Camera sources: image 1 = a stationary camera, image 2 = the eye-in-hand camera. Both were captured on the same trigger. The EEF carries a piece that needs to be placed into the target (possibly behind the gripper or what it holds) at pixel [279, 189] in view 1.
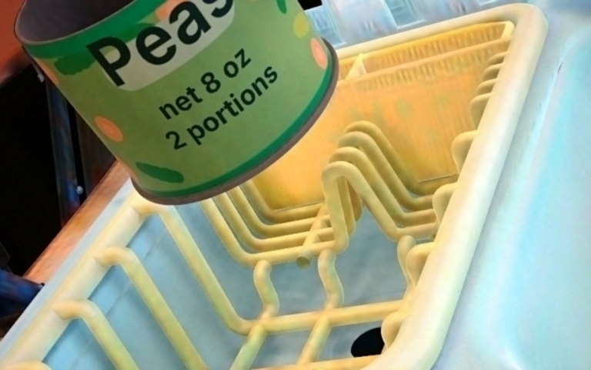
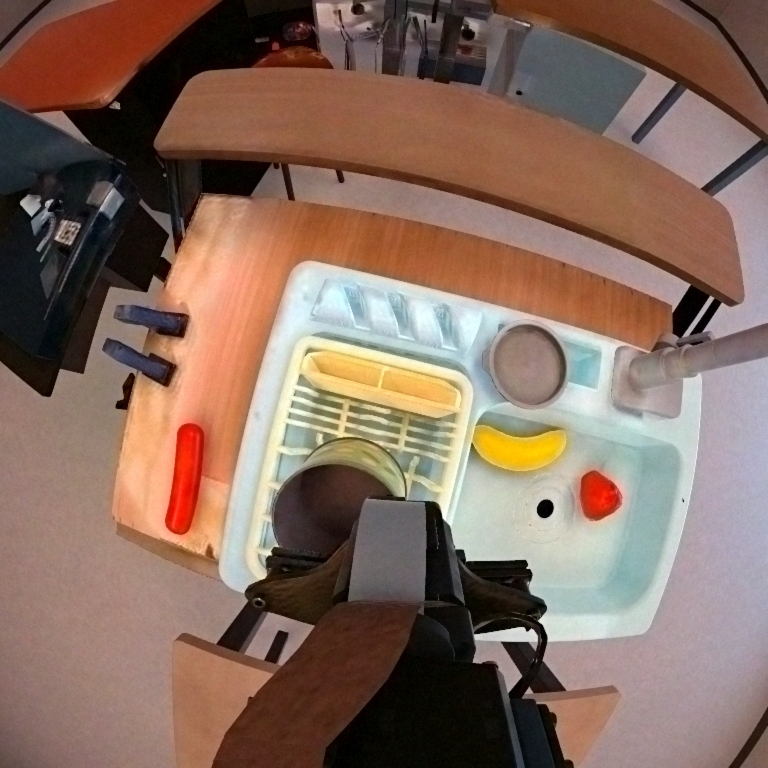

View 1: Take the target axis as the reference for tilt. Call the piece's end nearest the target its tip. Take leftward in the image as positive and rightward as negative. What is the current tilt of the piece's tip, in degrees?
-7°

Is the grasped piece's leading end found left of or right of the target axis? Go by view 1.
Left

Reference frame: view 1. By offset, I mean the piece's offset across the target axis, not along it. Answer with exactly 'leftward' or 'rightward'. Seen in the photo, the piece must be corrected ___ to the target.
rightward

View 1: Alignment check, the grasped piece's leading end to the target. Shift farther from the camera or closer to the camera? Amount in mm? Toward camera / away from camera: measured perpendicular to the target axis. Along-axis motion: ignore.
0.0 mm

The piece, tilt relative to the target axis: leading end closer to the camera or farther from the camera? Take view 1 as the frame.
Farther

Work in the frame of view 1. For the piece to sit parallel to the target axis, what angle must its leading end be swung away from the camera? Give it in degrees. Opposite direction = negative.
-7
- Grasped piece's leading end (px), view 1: [233, 117]
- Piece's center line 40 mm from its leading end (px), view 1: [151, 5]
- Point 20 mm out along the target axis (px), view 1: [249, 131]
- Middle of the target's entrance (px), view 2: [356, 483]
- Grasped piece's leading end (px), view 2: [351, 490]
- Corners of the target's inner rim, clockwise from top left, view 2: [303, 343], [467, 382], [410, 609], [251, 571]
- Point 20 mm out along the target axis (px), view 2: [355, 487]
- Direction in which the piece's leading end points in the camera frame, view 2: [0.04, -0.04, 1.00]
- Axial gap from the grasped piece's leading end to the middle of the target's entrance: 25.6 mm
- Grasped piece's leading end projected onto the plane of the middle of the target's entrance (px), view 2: [353, 484]
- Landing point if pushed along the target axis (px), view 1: [273, 192]

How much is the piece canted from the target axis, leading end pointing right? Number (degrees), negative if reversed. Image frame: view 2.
4

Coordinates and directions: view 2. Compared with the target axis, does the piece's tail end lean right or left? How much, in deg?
Left, 4 deg

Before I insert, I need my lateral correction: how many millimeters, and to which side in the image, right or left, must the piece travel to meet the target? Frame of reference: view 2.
1.8 mm, right

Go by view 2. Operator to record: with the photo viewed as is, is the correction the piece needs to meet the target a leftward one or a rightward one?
Rightward
